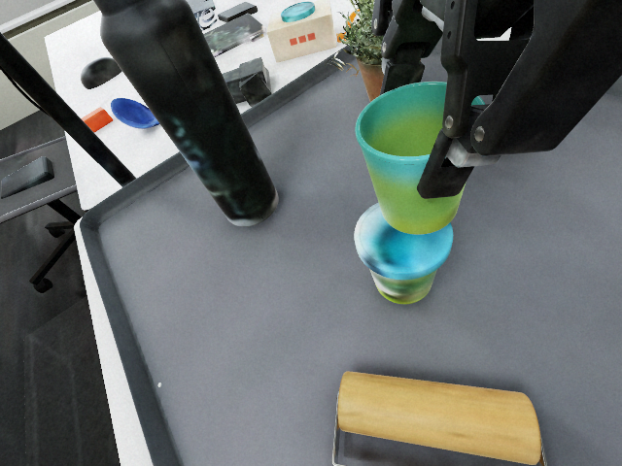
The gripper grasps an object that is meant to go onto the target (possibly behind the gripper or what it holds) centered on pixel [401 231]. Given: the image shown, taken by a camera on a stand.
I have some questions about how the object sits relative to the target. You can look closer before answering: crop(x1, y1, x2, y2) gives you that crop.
crop(310, 100, 580, 370)
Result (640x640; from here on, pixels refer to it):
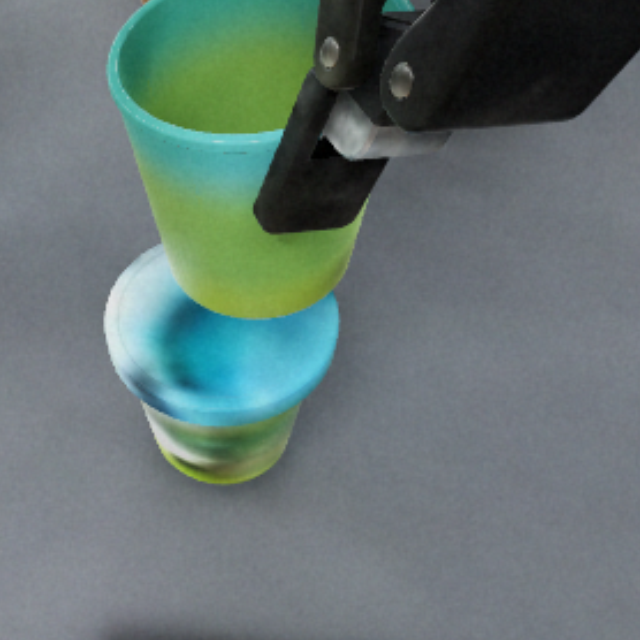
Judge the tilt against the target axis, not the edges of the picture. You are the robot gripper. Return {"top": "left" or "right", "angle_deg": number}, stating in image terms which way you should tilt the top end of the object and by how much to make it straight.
{"top": "right", "angle_deg": 2.0}
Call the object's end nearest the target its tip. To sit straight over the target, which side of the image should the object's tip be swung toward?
Left
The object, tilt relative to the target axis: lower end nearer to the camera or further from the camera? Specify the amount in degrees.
further, 1.1 deg
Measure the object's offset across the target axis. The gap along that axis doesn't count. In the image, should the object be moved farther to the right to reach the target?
No
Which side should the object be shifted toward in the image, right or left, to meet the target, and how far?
Left, 11.6 mm
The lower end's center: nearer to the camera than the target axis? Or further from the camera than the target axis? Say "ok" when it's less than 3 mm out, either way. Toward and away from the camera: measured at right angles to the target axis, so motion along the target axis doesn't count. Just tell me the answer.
further
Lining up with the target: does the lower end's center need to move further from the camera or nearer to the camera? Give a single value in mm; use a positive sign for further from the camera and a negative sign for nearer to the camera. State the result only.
-8.5
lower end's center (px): [256, 253]
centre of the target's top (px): [216, 311]
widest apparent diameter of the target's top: 234 px
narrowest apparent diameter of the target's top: 182 px
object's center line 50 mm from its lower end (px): [254, 125]
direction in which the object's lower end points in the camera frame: [0.27, 0.57, 0.77]
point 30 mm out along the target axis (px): [215, 249]
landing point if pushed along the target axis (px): [254, 290]
